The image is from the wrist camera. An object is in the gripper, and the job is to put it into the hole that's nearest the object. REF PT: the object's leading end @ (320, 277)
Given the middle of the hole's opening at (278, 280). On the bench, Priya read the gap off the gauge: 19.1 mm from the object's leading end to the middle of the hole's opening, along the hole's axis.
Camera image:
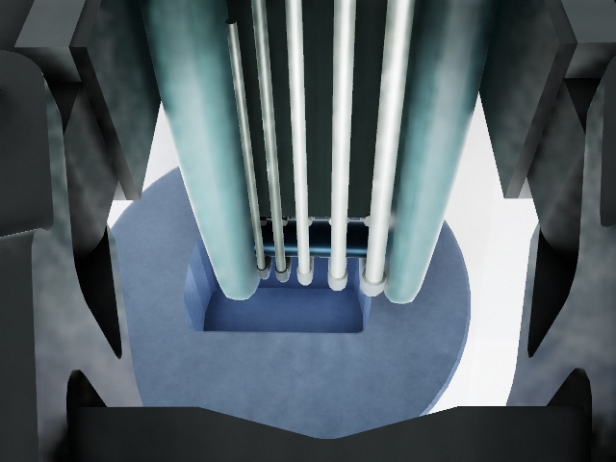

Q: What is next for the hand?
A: Tilt the object's back end 9 deg to the near side, pivoting on its leading end. Move the object 8.8 mm left and 10.6 mm to the far side. Then slide it straight in.
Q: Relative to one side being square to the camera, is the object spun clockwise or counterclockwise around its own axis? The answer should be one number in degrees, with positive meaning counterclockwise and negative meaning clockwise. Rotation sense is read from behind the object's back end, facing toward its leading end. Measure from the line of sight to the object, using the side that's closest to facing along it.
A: -2
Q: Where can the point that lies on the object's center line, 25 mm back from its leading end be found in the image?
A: (320, 183)
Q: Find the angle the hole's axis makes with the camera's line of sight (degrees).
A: 29
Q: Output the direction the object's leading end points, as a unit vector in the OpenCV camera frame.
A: [0.02, 0.67, 0.74]
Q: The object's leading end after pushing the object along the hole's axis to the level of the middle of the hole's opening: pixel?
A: (320, 321)
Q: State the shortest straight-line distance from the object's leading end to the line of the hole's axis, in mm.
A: 13.8
